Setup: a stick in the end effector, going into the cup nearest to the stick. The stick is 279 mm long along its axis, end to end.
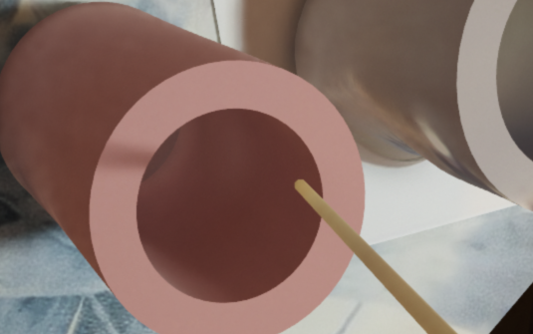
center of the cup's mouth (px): (232, 206)
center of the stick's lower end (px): (300, 185)
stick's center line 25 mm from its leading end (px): (312, 197)
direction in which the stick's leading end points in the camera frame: [-0.15, -0.10, 0.98]
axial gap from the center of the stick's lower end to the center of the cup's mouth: 22 mm
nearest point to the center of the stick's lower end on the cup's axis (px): (255, 226)
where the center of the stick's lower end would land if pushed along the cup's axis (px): (275, 167)

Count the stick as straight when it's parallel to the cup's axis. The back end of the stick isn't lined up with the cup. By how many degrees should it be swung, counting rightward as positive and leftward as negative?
+11.8°

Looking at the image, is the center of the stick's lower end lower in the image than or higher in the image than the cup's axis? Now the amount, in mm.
10 mm higher

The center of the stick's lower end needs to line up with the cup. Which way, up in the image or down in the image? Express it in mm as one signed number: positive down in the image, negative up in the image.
10

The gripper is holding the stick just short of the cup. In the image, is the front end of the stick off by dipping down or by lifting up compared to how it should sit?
down

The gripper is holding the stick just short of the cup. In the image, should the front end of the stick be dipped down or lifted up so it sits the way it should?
up
